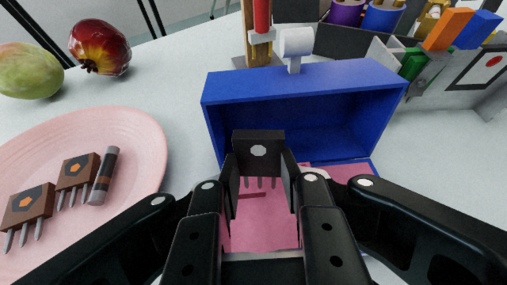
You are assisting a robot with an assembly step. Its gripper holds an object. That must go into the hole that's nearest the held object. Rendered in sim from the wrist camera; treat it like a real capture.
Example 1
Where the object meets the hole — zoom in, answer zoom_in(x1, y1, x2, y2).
zoom_in(210, 120, 310, 220)
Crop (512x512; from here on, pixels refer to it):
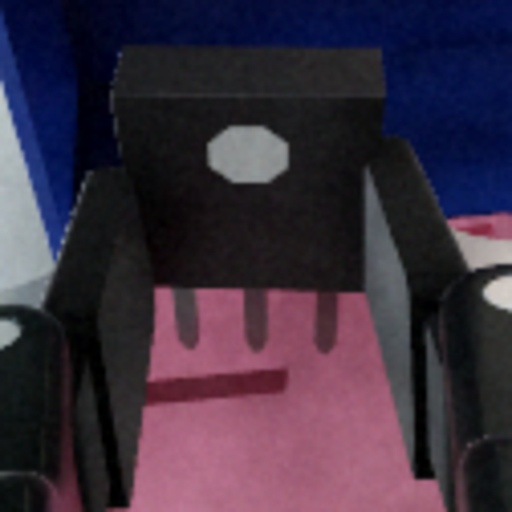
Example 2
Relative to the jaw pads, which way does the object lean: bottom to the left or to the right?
left
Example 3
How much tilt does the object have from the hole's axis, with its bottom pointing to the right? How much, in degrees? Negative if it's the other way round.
-1
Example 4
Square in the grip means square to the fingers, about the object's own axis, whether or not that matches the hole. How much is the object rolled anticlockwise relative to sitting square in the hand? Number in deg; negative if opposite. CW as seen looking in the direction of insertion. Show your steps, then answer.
Across its bottom, its midline runs from [185, 347] to [330, 352]
Square in the fingers, that would run from [184, 353] to [329, 346]
So it's rolled about 6° clockwise
Answer: -6
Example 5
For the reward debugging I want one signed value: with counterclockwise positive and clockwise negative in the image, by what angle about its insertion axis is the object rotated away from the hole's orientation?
-8°
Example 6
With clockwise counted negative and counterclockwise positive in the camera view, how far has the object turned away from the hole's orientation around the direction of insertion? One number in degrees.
-8°
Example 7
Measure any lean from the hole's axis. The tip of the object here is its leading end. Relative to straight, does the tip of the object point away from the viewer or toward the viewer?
toward
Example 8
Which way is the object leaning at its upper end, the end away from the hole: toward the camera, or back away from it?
Back away from it
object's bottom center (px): [257, 350]
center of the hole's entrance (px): [211, 387]
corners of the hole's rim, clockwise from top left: [133, 381], [286, 367], [290, 392], [134, 407]
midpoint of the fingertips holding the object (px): [252, 219]
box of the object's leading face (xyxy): [184, 342, 330, 357]
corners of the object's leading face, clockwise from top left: [185, 342], [330, 347], [330, 357], [184, 353]
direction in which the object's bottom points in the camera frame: [0.04, 0.75, 0.67]
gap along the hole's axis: 13.0 mm
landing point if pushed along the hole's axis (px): [259, 382]
